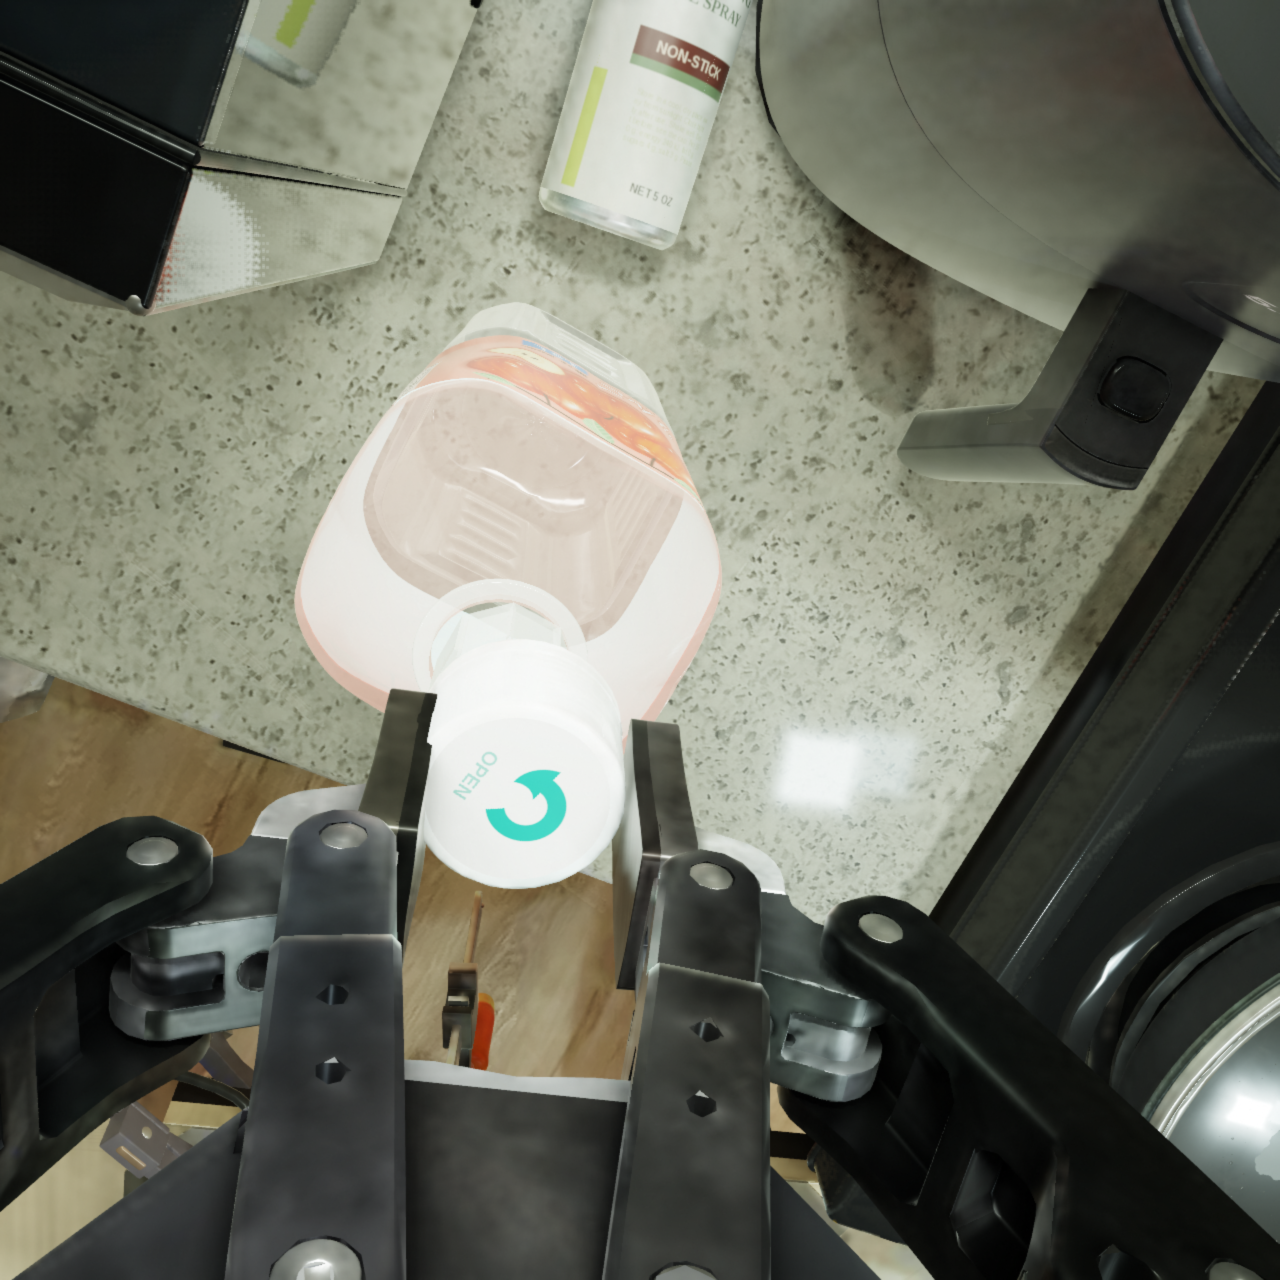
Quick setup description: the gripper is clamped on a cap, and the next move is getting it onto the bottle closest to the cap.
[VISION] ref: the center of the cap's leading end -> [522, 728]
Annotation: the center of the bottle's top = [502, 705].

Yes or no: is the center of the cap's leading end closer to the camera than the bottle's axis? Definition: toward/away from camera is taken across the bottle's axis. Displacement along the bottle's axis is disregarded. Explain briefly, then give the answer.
Leading end at [522, 728], bottle at [502, 705]
Gap along the axis ≈ 17.3 mm
Pushed straight on, it lands at [525, 686]
Its miss has a component of 21.0 px closer to the camera
Scale that way ≈ 5.41 px/mm
Offset = 21.0 / 5.41 = 3.9 mm
So: Yes
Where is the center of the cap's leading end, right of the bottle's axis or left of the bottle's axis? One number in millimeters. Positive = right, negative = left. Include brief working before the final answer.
Leading end at [522, 728], bottle at [502, 705]
Gap along the axis ≈ 17.3 mm
Pushed straight on, it lands at [525, 686]
Its miss has a component of 21.1 px right
Scale that way ≈ 5.9 px/mm
Offset = 21.1 / 5.9 = 3.6 mm
So: 3.6
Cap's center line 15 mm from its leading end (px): [518, 773]
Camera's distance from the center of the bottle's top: 19.9 cm
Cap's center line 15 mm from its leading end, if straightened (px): [518, 771]
